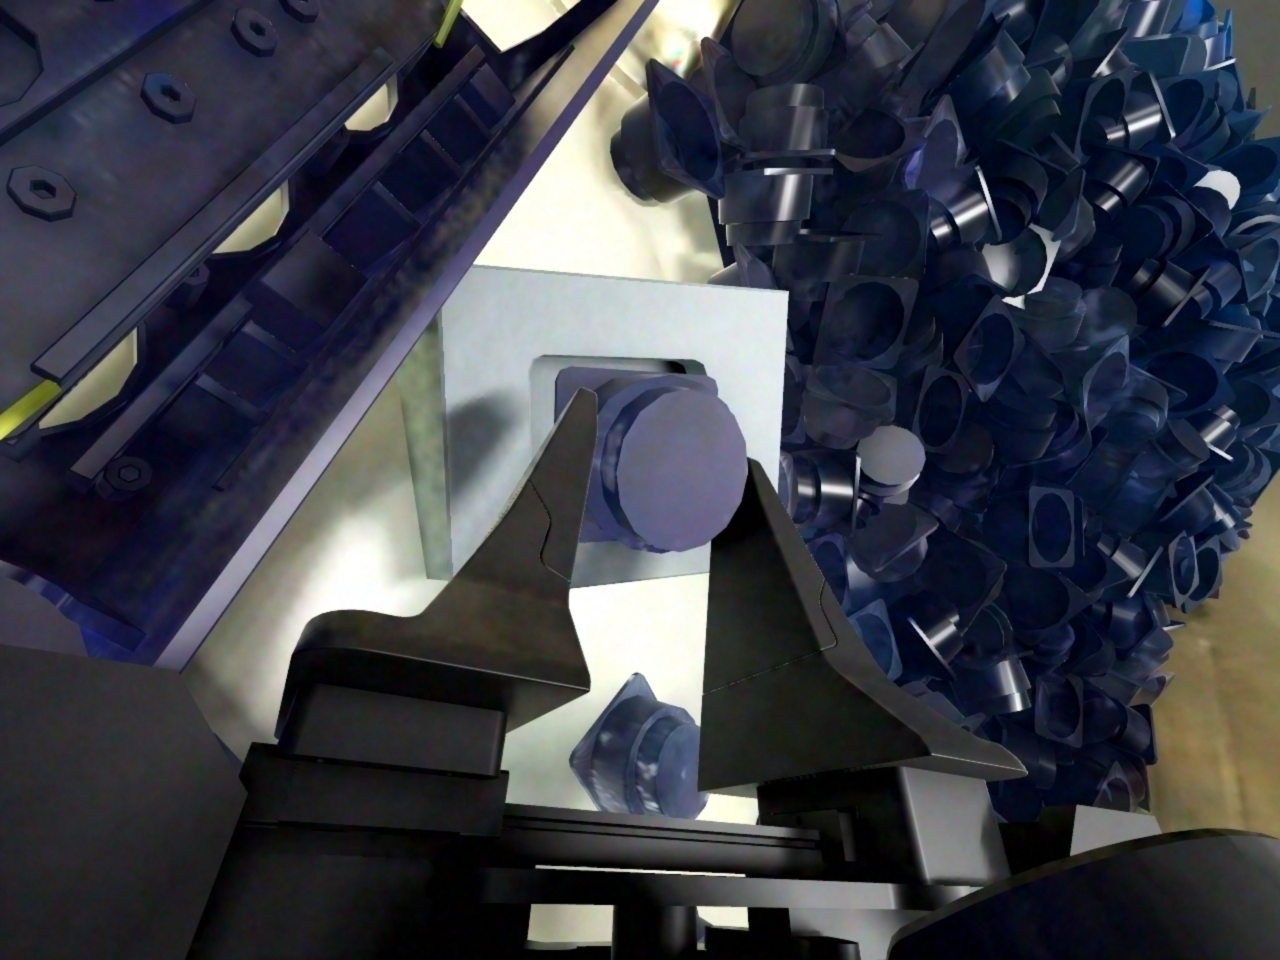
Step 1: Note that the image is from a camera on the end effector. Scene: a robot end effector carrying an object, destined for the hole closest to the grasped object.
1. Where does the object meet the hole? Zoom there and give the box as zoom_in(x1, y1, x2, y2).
zoom_in(460, 250, 810, 600)
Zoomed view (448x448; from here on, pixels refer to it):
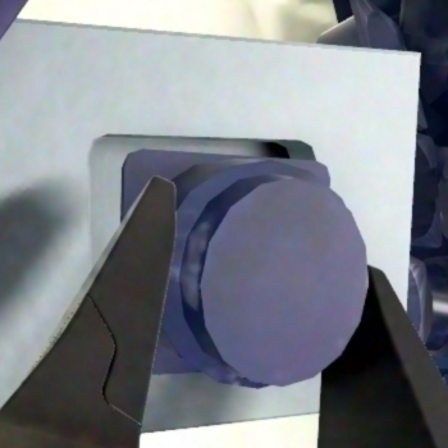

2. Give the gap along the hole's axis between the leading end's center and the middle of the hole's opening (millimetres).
5.0 mm

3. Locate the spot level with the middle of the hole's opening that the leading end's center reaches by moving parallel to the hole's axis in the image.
x=216, y=261

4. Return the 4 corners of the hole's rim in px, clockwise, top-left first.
x=87, y=133, x=316, y=140, x=309, y=362, x=91, y=381

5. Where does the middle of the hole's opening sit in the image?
x=207, y=257

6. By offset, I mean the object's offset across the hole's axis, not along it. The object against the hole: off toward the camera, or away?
away

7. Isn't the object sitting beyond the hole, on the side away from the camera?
Yes

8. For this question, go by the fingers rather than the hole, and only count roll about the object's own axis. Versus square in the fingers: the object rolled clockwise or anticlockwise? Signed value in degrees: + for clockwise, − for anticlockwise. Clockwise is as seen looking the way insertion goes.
-19

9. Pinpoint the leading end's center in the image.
x=224, y=264

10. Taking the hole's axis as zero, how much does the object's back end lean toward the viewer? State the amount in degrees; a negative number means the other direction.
-1

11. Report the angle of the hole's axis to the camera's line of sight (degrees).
20°

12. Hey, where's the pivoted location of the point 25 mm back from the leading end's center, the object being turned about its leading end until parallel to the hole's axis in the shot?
x=276, y=281

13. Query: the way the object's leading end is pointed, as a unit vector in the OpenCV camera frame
[-0.37, -0.15, 0.92]

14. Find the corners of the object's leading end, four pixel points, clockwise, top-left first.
x=122, y=148, x=326, y=161, x=312, y=363, x=116, y=373

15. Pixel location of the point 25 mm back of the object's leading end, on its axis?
x=278, y=281

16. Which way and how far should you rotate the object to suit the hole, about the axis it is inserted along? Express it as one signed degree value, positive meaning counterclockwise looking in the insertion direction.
+2°

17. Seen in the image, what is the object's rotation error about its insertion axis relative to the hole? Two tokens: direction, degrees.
clockwise 2
